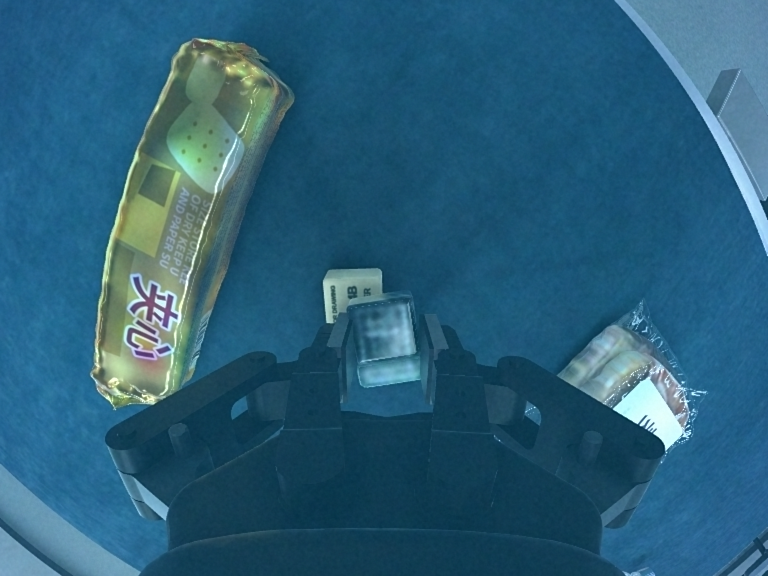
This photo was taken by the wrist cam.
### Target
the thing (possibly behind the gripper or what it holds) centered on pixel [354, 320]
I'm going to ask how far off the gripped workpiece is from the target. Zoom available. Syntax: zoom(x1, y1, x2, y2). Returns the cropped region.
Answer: zoom(270, 240, 490, 460)
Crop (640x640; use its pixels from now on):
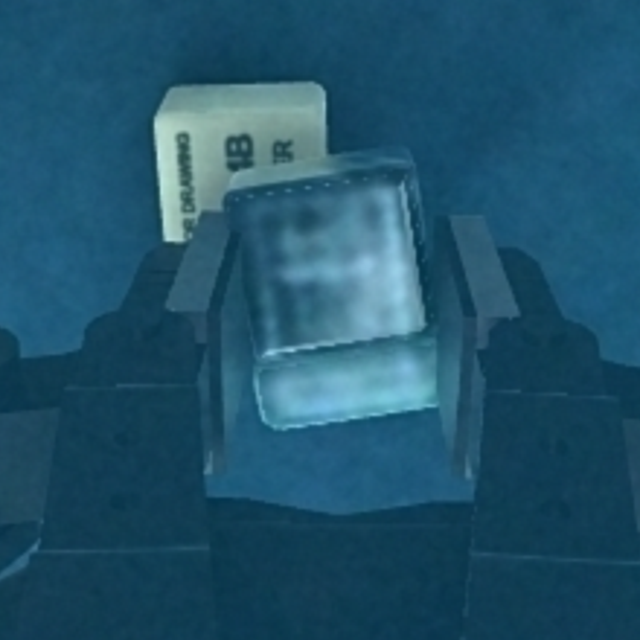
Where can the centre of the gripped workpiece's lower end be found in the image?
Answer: (338, 268)
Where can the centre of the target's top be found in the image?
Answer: (244, 233)
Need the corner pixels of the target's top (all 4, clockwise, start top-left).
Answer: (152, 115), (322, 110), (329, 342), (174, 344)
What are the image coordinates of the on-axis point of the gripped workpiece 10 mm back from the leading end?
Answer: (338, 289)
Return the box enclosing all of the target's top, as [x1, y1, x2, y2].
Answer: [152, 110, 329, 344]
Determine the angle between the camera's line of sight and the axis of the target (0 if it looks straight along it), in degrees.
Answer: 25°
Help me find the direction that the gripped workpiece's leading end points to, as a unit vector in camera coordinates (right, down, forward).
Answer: [0.01, -0.18, 0.98]
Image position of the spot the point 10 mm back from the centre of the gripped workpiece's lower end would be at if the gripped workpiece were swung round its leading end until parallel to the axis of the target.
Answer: (339, 299)
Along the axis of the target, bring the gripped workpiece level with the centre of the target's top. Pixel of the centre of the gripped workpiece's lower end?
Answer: (338, 251)
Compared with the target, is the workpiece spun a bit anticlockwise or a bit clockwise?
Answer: anticlockwise
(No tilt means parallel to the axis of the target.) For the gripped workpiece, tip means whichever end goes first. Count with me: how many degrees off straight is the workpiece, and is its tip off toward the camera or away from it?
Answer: 9 degrees, away from the camera.
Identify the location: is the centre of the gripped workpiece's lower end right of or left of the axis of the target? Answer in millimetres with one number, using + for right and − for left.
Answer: 14.8
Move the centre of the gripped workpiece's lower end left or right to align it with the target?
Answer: left
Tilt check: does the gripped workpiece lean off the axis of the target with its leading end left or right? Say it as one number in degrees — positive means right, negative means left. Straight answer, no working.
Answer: 1
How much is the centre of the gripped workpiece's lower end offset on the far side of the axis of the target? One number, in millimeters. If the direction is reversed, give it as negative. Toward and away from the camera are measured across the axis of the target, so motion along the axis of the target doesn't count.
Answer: 1.7
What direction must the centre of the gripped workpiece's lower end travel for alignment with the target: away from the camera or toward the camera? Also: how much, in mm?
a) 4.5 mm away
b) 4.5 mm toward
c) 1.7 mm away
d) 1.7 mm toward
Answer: d
